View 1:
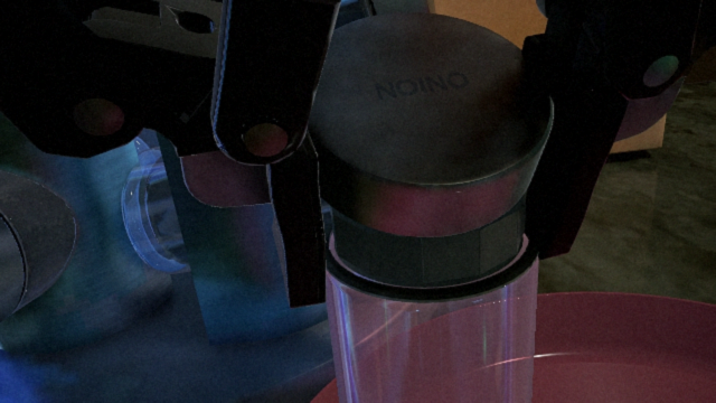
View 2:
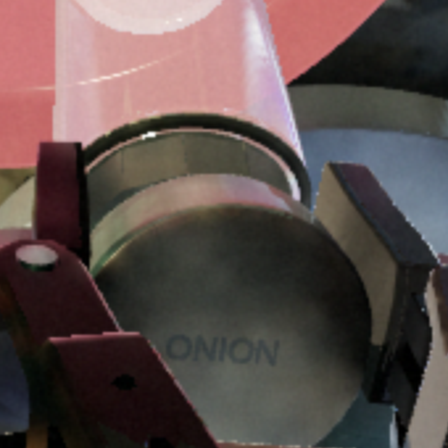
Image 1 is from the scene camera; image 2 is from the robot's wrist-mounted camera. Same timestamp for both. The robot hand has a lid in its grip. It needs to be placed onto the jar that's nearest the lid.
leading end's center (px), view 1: [414, 140]
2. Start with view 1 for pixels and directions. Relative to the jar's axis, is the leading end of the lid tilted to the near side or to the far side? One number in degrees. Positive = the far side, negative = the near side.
26
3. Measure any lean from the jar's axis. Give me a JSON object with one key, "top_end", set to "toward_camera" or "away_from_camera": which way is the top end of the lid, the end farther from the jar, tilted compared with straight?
{"top_end": "toward_camera"}
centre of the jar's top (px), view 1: [425, 189]
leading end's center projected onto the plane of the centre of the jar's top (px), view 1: [417, 193]
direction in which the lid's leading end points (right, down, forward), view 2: [-0.03, -0.27, 0.96]
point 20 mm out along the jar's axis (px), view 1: [420, 87]
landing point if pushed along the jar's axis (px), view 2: [198, 254]
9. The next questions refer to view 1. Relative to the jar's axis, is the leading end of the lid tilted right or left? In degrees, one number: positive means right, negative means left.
-8
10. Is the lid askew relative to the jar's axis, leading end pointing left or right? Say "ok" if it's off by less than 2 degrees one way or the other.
left
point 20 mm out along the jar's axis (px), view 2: [199, 362]
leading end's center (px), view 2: [205, 308]
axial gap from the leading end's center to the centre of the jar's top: 10.7 mm
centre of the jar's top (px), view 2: [186, 257]
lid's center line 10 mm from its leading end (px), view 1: [421, 99]
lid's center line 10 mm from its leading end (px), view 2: [217, 339]
